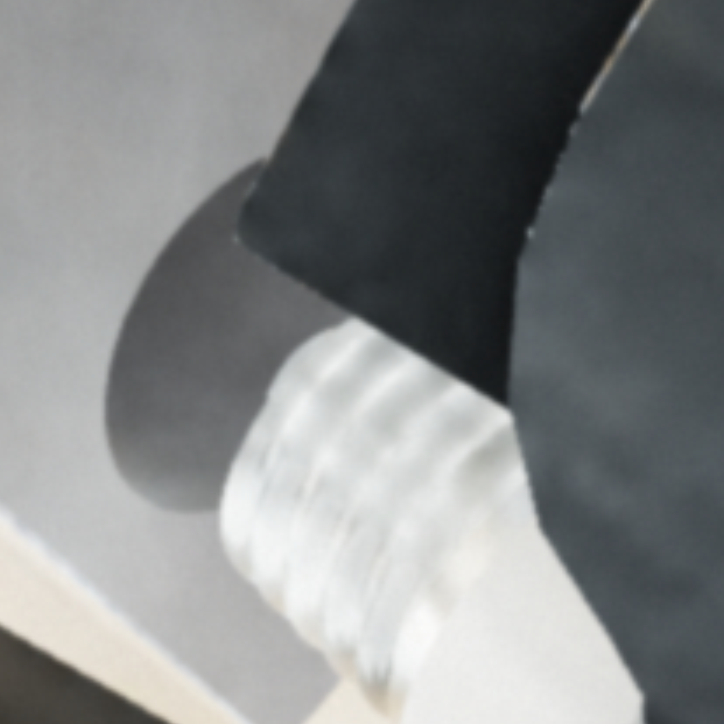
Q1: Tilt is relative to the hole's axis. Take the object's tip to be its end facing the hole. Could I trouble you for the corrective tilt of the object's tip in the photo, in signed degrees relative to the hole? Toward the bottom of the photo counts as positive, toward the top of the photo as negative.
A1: +6°
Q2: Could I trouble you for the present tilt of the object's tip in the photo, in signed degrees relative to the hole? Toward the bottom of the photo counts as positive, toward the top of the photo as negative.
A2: -6°
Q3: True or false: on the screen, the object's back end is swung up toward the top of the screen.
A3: False
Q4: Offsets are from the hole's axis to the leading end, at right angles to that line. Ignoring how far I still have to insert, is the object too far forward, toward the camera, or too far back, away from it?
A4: It's too far back.
